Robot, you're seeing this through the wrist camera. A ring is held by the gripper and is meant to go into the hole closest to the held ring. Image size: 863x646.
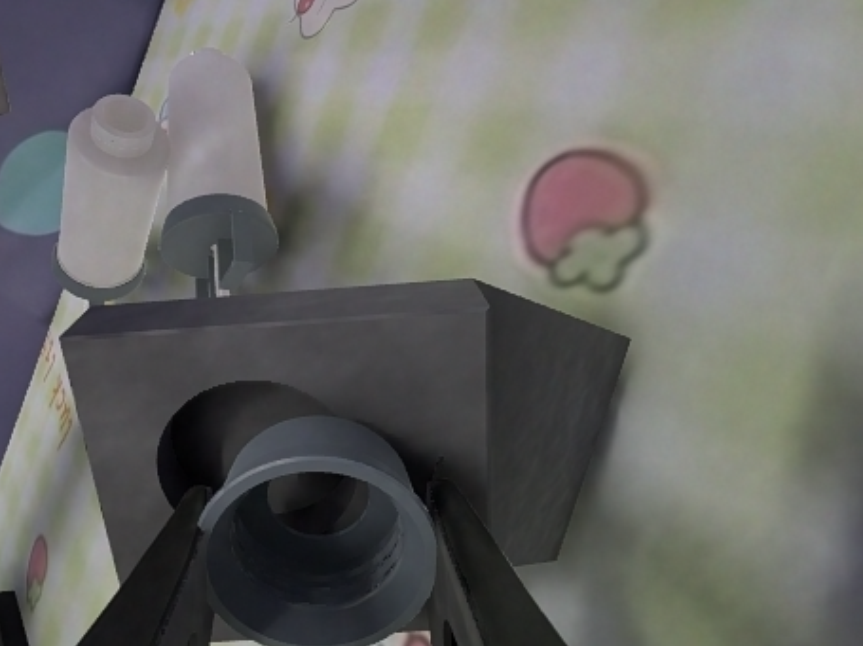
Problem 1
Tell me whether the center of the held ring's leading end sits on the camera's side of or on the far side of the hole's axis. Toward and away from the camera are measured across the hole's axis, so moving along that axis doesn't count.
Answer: far side
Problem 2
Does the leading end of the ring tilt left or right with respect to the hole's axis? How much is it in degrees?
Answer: 0.6 degrees left
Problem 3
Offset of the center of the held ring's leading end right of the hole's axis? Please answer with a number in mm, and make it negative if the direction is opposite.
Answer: 10.8
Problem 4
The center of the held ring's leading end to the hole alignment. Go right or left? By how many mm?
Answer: 10.8 mm left
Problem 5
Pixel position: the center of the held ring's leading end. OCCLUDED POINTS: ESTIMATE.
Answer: [318, 492]
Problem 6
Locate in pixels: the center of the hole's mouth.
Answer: [257, 469]
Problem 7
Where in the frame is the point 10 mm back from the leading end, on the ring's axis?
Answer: [317, 536]
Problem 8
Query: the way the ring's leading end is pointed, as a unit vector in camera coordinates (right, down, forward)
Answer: [0.00, -0.30, 0.95]
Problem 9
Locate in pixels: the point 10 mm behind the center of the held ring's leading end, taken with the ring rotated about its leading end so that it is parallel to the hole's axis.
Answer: [316, 536]
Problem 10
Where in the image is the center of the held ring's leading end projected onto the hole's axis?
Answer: [256, 474]
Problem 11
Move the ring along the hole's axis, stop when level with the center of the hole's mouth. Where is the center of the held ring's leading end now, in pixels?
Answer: [318, 487]
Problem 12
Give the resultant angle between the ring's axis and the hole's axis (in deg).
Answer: 0.7
